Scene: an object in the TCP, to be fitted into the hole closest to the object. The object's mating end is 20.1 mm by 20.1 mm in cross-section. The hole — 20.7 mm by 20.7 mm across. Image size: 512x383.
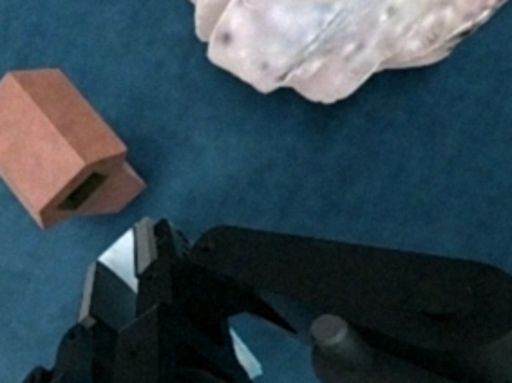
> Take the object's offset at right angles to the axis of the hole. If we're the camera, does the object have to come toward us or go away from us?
toward us
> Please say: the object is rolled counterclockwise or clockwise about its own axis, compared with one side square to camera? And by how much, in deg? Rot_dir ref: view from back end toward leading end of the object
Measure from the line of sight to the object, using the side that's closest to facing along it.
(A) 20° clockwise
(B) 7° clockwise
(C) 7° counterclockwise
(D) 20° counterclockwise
D
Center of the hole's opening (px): [83, 192]
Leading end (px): [120, 236]
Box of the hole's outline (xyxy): [54, 171, 110, 209]
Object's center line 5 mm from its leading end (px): [128, 246]
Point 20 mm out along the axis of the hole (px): [115, 230]
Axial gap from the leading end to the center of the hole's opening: 2.2 cm
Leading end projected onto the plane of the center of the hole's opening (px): [87, 196]
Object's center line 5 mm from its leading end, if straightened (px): [128, 246]
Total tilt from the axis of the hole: 0°
